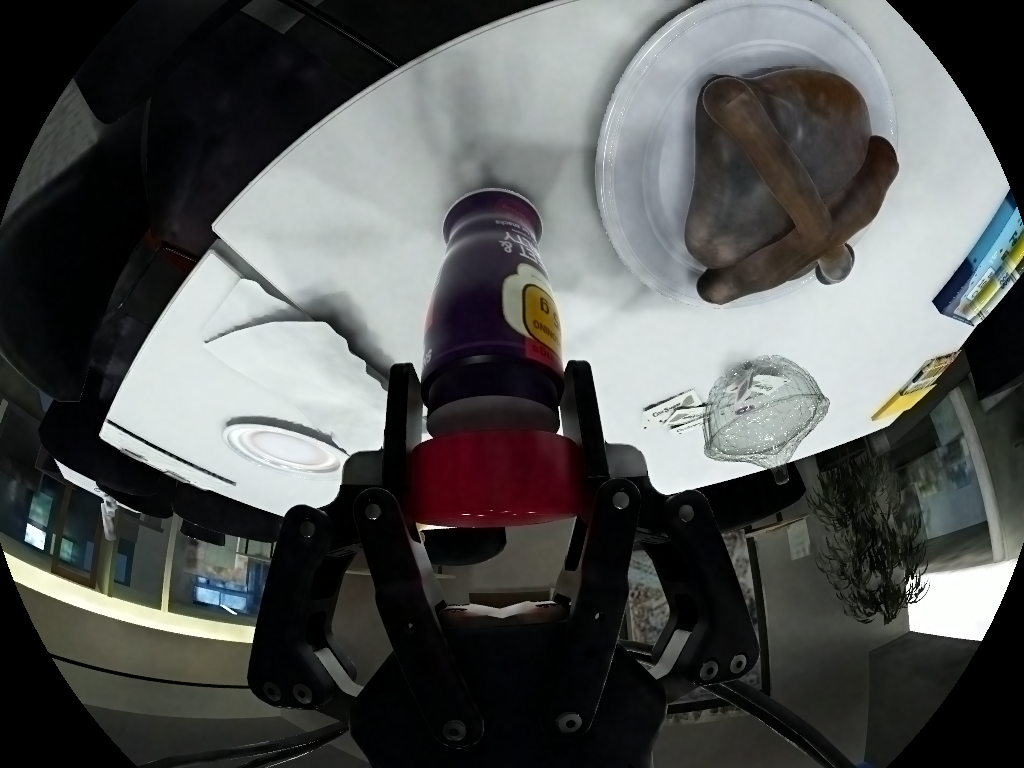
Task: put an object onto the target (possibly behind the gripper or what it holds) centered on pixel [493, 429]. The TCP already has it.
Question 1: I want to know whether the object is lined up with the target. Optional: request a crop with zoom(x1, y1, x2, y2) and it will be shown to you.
zoom(390, 310, 630, 550)
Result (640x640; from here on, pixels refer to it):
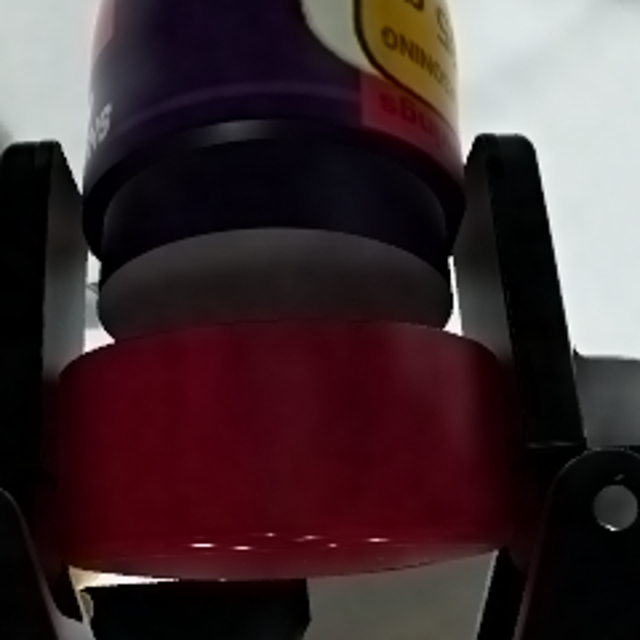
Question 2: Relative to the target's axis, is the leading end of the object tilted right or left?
Left
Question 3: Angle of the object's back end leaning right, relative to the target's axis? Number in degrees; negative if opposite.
1.5
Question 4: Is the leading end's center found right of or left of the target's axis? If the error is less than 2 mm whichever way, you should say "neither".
neither
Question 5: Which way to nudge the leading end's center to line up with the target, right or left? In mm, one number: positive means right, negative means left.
-0.3
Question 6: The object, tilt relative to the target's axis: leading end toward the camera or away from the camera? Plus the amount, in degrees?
Toward, 7.3 degrees
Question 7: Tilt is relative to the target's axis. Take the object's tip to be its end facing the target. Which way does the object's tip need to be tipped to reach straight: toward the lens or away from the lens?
Away from the lens, by 7.3°.
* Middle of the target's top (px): [275, 319]
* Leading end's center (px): [278, 385]
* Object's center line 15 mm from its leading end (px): [284, 514]
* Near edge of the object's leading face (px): [278, 317]
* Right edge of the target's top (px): [452, 315]
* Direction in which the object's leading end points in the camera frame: [-0.06, -0.91, 0.42]
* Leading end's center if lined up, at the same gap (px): [276, 383]
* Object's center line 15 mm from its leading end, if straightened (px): [280, 511]
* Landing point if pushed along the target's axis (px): [277, 320]
